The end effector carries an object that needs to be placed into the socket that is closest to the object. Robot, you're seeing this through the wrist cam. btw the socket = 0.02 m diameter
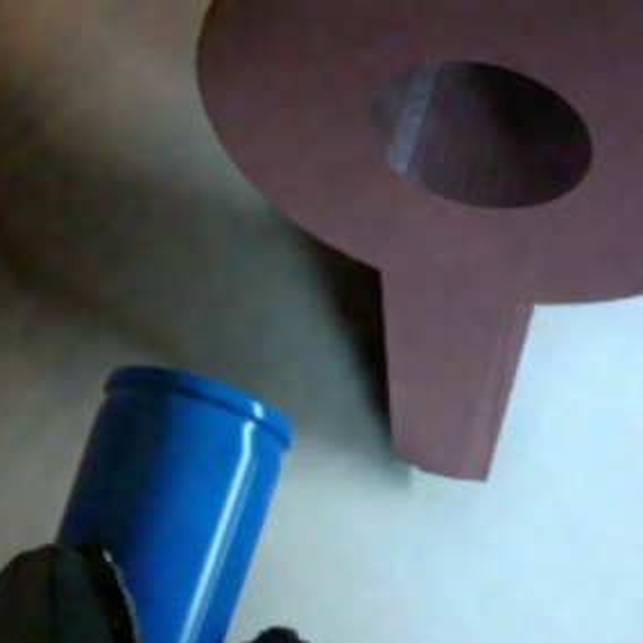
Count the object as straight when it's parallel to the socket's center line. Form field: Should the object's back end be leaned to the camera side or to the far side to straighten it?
The back end should be leaned 10.3° to the camera side.
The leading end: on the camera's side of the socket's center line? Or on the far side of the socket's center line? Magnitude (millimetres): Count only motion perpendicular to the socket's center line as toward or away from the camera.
camera's side, 6.2 mm
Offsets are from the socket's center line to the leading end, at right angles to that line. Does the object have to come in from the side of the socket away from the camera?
No
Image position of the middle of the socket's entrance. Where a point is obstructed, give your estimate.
[477, 138]
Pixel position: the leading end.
[200, 404]
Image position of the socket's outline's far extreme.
[451, 200]
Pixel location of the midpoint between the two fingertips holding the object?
[133, 596]
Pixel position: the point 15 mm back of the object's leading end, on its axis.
[141, 586]
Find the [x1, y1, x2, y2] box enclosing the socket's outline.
[366, 60, 592, 208]
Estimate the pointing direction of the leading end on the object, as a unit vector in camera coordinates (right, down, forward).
[0.31, -0.94, 0.17]
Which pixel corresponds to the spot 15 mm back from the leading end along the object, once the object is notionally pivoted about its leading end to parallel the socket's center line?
[139, 577]
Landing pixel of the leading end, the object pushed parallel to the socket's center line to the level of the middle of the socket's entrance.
[327, 45]
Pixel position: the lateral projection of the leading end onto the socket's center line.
[368, 493]
